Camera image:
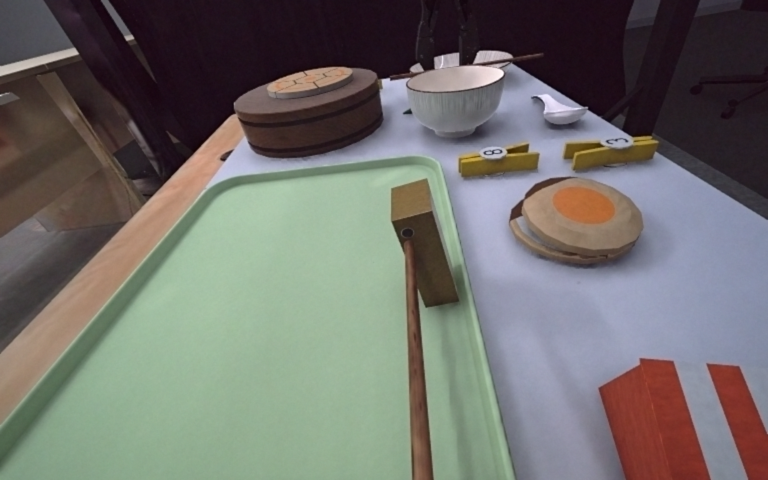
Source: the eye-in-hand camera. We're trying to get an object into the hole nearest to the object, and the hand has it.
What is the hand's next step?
Swing the object's back end 4 degrees away from the camera, pivoting on its leading end. Move the object 0.5 mm left and 6.0 mm toward the camera. Then guide it straight in.
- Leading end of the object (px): (409, 243)
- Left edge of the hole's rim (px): (401, 233)
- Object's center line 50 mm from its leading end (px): (413, 313)
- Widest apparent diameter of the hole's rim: 11 px
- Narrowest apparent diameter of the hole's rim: 9 px
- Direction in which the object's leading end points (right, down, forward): [0.03, -0.57, 0.82]
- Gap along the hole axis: 1.5 mm
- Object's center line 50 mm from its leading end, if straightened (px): (413, 318)
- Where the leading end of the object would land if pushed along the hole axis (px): (409, 241)
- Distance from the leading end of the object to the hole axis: 6.0 mm
